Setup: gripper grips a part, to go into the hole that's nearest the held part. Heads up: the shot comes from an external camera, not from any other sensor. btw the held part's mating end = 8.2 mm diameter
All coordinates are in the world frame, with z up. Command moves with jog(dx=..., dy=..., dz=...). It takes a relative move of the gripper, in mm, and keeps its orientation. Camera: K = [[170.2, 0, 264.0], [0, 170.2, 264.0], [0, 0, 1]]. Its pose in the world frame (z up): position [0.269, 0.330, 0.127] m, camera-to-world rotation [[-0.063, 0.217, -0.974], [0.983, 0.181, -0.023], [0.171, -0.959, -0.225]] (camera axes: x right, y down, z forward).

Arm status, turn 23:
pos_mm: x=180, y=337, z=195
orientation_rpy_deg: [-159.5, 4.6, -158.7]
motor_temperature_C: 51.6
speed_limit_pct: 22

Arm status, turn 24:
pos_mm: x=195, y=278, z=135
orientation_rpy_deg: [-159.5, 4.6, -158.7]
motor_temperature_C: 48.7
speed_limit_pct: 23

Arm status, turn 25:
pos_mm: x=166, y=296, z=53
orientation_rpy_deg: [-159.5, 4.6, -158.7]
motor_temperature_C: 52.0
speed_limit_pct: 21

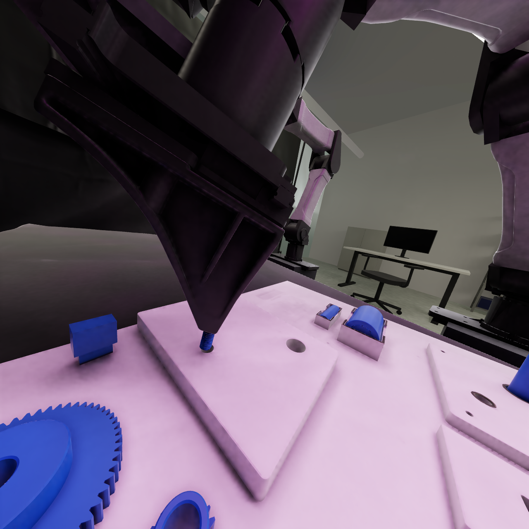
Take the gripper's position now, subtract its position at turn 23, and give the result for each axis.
x=-14, y=-41, z=-142
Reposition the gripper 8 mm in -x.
jog(dx=-8, dy=0, dz=0)
